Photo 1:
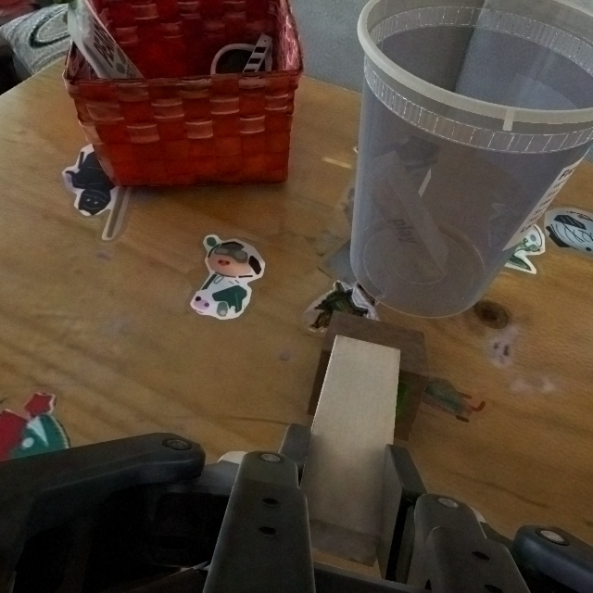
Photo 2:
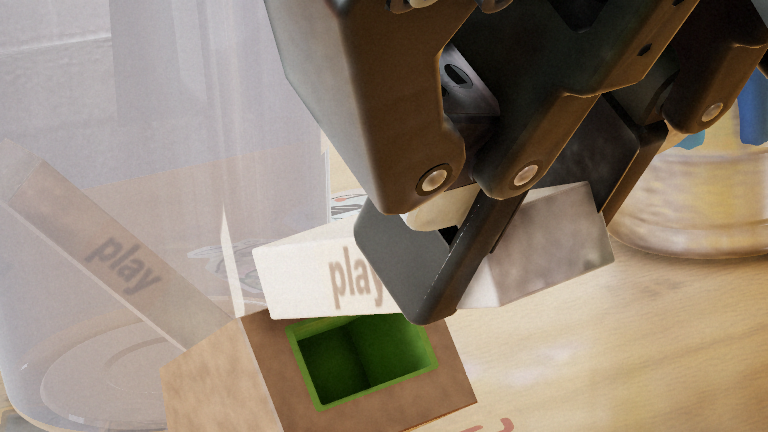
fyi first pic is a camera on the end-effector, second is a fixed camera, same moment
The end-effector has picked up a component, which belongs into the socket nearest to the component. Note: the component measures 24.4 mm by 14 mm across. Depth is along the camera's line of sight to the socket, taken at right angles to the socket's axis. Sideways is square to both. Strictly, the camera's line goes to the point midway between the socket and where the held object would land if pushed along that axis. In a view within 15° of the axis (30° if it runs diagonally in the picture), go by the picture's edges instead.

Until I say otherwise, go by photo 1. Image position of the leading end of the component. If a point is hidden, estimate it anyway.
x=364, y=355
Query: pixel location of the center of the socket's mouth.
x=369, y=392
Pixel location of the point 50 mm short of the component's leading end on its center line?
x=346, y=461
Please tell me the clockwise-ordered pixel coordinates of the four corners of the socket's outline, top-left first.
x=342, y=367, x=407, y=384, x=397, y=417, x=333, y=400
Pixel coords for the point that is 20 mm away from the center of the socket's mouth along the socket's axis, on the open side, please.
x=367, y=420
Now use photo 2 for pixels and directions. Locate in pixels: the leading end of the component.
x=314, y=266
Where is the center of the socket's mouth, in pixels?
x=363, y=347
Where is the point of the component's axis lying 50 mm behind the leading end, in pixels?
x=457, y=251
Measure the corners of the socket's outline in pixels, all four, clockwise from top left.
x=291, y=329, x=402, y=291, x=432, y=365, x=321, y=406
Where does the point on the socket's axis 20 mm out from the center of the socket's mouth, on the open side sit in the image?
x=410, y=322
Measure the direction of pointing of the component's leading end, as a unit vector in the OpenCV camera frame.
[-0.52, 0.07, 0.85]
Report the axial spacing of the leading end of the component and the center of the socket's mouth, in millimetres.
5 mm
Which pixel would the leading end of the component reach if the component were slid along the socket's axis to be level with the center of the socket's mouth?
x=304, y=272
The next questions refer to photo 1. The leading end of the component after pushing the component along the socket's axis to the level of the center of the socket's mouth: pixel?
x=365, y=350
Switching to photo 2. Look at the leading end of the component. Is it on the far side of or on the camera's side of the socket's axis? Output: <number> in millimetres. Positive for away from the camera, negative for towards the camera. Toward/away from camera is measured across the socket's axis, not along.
-3
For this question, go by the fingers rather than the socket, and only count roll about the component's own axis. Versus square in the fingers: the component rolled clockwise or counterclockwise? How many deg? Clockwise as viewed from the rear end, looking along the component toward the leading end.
Counterclockwise, 0.8°
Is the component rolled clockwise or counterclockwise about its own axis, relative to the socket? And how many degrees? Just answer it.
Counterclockwise, 1.3°
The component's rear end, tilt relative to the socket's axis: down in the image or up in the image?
Down
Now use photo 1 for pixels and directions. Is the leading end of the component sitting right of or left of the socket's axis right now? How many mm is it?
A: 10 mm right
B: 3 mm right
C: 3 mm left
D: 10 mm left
C
